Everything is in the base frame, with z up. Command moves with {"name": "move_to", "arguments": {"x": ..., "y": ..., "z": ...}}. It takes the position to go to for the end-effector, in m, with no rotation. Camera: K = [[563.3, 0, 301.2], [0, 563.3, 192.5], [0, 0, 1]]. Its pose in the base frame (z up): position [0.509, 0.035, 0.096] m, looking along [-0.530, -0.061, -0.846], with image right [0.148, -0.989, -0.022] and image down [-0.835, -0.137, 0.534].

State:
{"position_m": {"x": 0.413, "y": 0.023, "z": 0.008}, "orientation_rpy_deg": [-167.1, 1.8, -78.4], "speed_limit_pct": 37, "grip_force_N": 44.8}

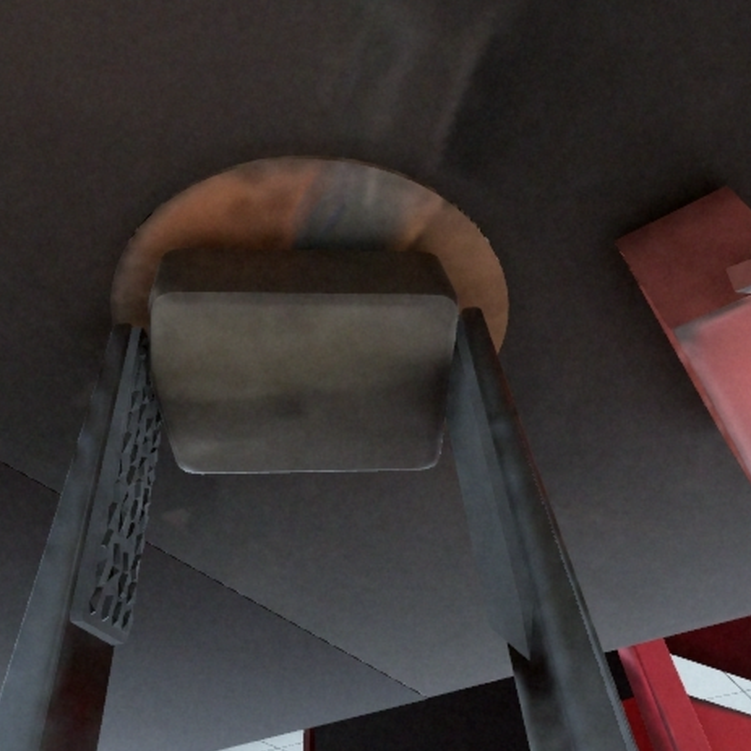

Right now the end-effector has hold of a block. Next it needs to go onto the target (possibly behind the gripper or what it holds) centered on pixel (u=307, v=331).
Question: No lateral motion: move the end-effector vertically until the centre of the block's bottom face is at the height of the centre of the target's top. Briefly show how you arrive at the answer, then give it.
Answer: Now at {"x": 0.413, "y": 0.023, "z": 0.008}
Move by {"x": 0.000, "y": 0.000, "z": -0.005}
x: 0.413 + 0.000 = 0.413
y: 0.023 + 0.000 = 0.023
z: 0.008 - 0.005 = 0.003
So: {"name": "move_to", "arguments": {"x": 0.413, "y": 0.023, "z": 0.003}}
